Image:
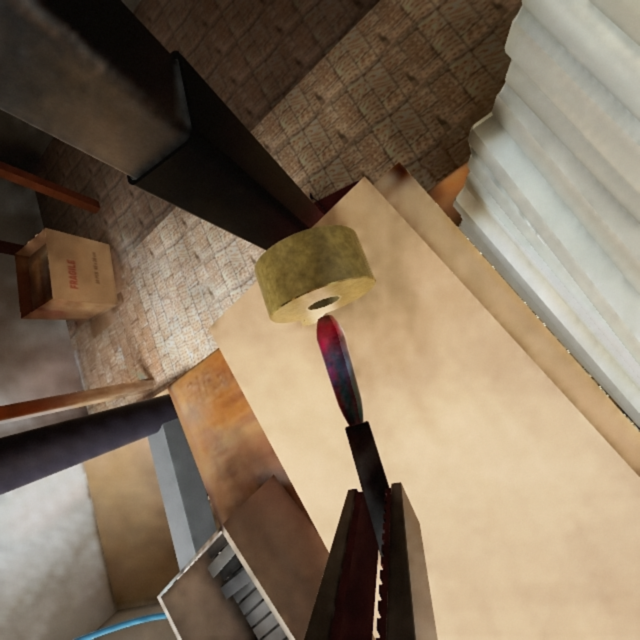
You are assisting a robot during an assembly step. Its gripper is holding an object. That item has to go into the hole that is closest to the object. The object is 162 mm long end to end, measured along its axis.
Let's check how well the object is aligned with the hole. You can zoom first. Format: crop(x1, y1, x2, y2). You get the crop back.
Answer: crop(270, 290, 410, 430)
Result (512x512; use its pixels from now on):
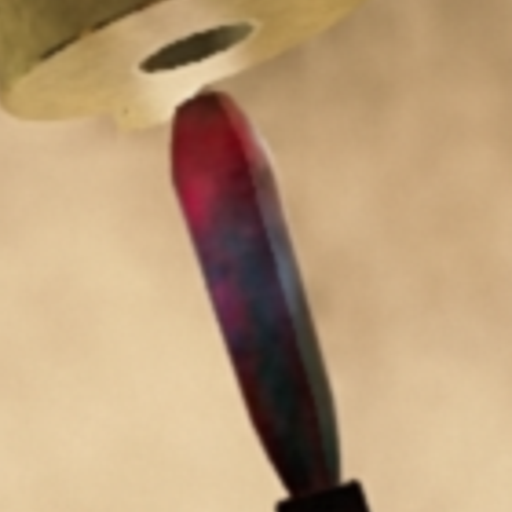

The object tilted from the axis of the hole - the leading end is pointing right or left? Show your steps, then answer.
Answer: Leading end at [202, 104]
50 mm back along its center line: [294, 412]
If it were straight, that would be at [310, 401]
The difference has a component of 18.0 px left
At about 6.61 px/mm, that's 18.0 / 6.61 = 2.7 mm
Its back end leans asin(2.7 / 50) = 3° that way, so its leading end points right
=> Right

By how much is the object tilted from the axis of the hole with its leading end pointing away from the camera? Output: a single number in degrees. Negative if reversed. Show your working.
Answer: If it were straight, the object would be seen about 80° from end-on
It's seen about 71° from end-on
Its back end leans 80 - 71 = 9° towards the camera, so its leading end points away from the camera
=> 9

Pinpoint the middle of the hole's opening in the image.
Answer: [196, 48]

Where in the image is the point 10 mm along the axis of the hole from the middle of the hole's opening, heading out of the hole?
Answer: [217, 105]

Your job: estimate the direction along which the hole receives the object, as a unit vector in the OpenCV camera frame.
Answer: [-0.33, -0.93, 0.17]

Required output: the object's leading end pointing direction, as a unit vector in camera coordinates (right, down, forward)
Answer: [-0.26, -0.91, 0.33]

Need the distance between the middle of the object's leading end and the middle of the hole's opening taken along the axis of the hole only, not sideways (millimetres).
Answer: 8.6 mm

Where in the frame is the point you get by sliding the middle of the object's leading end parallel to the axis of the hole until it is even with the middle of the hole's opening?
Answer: [184, 56]
